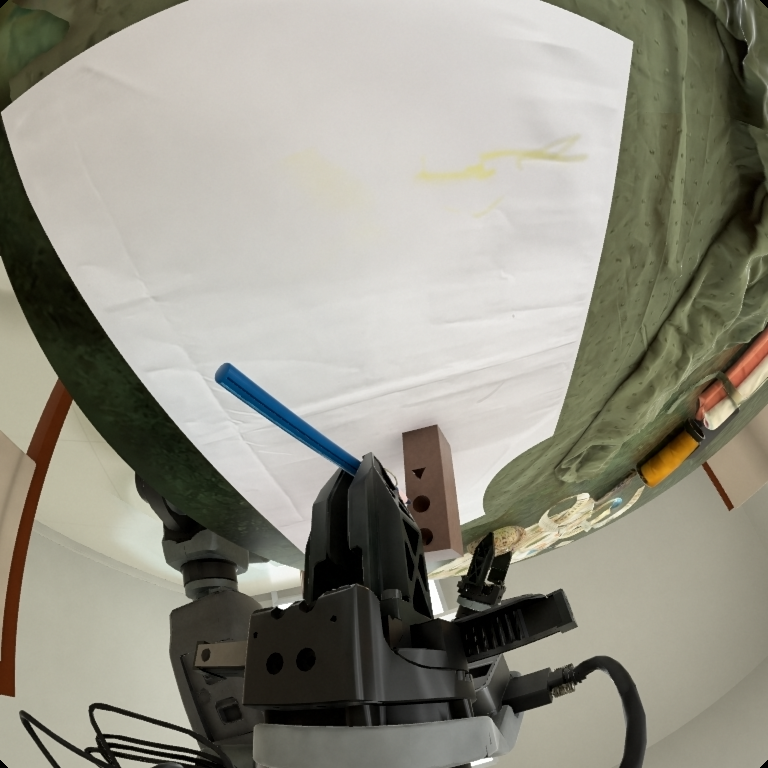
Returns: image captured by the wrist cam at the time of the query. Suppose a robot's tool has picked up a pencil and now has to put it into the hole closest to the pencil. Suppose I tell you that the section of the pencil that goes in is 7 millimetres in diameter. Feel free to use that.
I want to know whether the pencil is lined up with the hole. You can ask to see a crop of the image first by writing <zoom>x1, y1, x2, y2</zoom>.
<zoom>350, 470, 450, 570</zoom>
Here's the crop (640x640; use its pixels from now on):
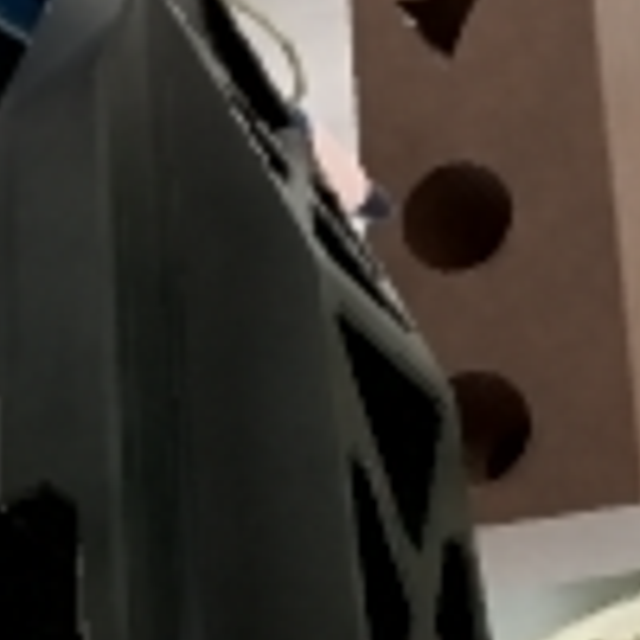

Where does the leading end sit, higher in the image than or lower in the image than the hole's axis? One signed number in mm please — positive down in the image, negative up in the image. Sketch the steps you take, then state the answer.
Leading end at [384, 213], hole at [456, 217]
Gap along the axis ≈ 14.3 mm
Pushed straight in, it lands at [437, 257]
Its miss has a component of 37.8 px down in the image
Scale that way ≈ 10.35 px/mm
Offset = 37.8 / 10.35 = 3.7 mm
Answer: 3.7

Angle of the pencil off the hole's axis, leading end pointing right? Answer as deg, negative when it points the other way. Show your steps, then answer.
Leading end at [384, 213]
10 mm back along its center line: [334, 182]
If it were straight, that would be at [343, 179]
The difference has a component of 8.5 px left
At about 11.58 px/mm, that's 8.5 / 11.58 = 0.7 mm
Its rear end leans asin(0.7 / 10) = 4° that way, so its leading end points right
Answer: 4

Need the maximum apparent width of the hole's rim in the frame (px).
117 px

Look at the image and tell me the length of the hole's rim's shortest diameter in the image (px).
105 px

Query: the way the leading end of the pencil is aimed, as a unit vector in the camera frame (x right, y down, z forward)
[0.46, 0.52, 0.72]

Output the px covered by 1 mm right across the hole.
10.6

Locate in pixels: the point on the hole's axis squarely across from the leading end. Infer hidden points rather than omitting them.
[404, 170]

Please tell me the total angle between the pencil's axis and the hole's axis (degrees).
4°
